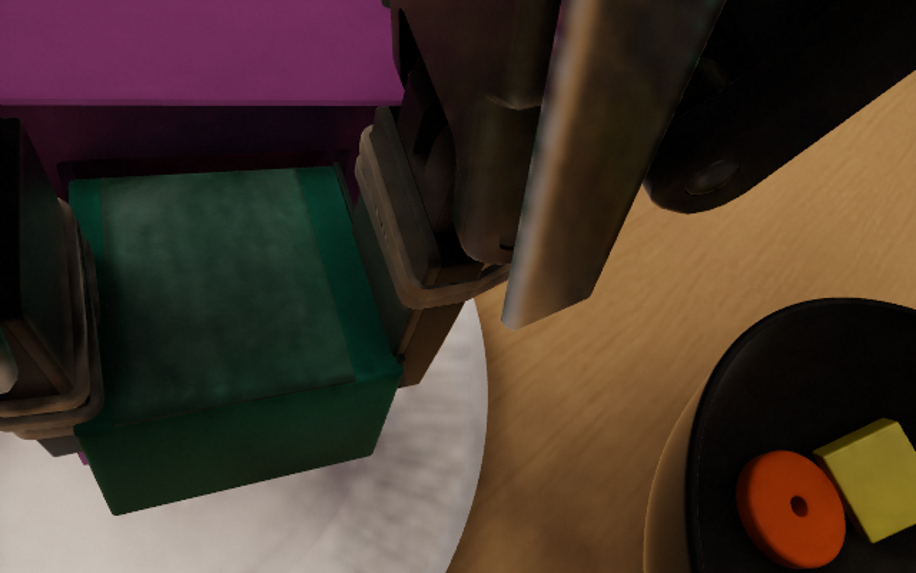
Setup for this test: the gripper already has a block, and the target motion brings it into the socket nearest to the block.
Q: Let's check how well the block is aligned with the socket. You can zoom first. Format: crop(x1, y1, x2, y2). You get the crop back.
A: crop(0, 0, 510, 510)
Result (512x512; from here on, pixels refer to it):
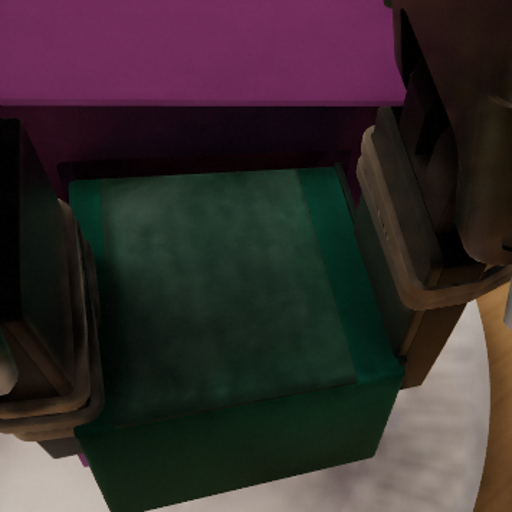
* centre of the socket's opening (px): (216, 220)
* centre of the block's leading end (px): (216, 229)
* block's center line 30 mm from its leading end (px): (246, 389)
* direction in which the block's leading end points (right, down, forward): [-0.33, -0.79, 0.52]
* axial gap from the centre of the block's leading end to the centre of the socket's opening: 3.6 mm
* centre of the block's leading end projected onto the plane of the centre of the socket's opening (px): (213, 212)
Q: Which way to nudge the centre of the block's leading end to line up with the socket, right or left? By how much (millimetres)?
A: right, 0.2 mm
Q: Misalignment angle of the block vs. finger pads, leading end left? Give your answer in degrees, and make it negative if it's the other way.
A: +0.3
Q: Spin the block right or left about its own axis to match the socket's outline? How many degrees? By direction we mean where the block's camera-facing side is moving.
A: right, 1.3 deg
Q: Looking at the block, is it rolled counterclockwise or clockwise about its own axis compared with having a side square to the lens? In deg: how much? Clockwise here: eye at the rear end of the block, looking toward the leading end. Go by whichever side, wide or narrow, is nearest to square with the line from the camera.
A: clockwise, 4.4 deg
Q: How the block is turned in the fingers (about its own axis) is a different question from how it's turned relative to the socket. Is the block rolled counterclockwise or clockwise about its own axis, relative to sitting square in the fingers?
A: clockwise
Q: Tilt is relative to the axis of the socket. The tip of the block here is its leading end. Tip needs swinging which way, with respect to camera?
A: Toward the camera.
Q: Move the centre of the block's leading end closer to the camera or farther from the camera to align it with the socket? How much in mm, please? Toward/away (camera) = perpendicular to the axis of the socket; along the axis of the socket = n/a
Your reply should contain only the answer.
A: farther, 2.3 mm
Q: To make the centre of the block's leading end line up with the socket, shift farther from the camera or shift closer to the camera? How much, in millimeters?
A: farther, 2.3 mm
